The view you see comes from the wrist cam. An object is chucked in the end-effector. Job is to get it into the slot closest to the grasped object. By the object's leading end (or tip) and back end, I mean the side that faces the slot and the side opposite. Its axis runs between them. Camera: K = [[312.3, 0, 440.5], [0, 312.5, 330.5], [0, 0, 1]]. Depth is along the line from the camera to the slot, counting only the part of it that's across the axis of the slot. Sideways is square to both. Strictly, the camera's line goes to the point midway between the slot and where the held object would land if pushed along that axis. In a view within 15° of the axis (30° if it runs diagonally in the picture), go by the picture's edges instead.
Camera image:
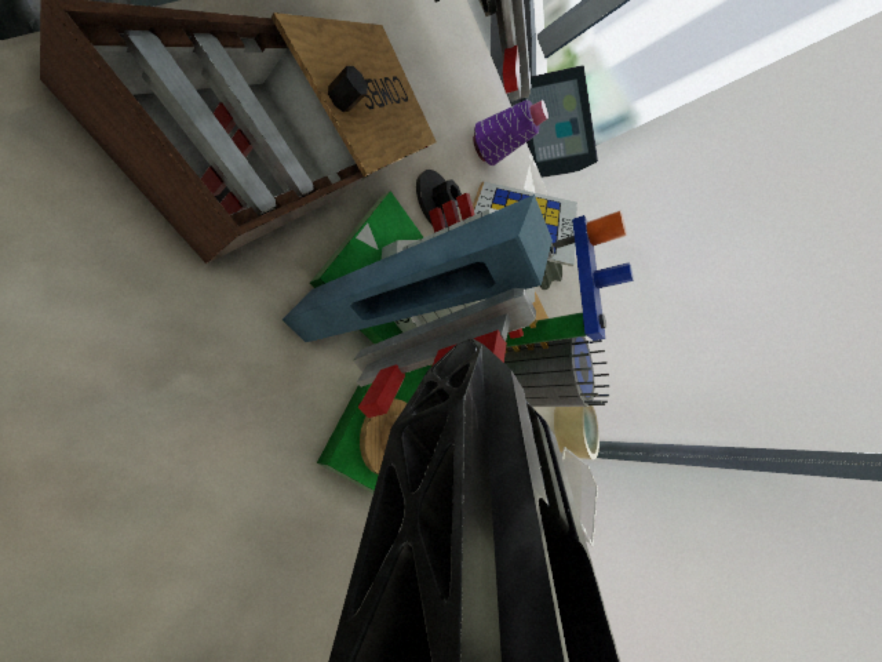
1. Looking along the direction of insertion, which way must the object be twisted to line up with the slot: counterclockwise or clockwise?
clockwise

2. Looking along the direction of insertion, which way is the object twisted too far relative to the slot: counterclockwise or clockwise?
counterclockwise

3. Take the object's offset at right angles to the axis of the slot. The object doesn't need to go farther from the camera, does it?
Yes, it does.

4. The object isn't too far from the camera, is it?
No, it isn't.

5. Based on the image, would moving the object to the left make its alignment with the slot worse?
No

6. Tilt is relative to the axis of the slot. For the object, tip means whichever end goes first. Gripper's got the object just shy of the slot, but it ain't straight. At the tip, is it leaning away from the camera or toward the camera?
Away

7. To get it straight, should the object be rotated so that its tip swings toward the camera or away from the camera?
Toward the camera

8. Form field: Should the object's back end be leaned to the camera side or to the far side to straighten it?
The back end should be leaned 12° to the far side.
